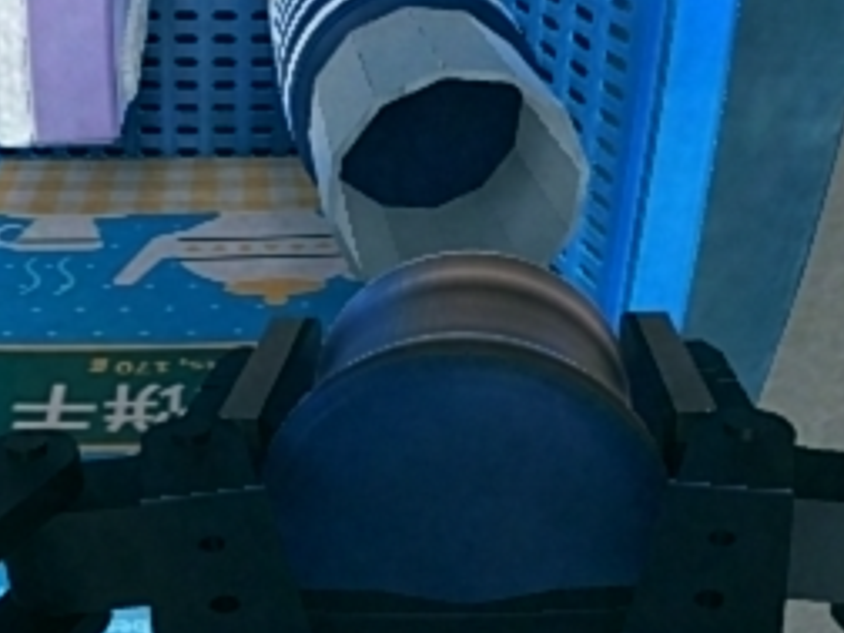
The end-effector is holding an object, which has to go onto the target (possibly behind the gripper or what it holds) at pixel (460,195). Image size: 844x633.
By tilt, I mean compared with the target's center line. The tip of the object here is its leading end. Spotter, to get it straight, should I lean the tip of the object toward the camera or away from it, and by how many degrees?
Toward the camera, 13.7°

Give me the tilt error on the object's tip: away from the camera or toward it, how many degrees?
Away from the camera, 13.7°

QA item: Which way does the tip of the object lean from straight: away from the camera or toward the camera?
The tip leans 13.7° away from the camera.

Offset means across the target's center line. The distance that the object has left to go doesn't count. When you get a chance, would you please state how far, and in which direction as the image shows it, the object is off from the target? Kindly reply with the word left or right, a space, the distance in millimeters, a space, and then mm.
left 10.0 mm

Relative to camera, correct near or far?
Near

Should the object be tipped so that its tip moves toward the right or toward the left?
Its tip should move toward the left.

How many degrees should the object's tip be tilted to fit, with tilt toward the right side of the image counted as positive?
-9.8°
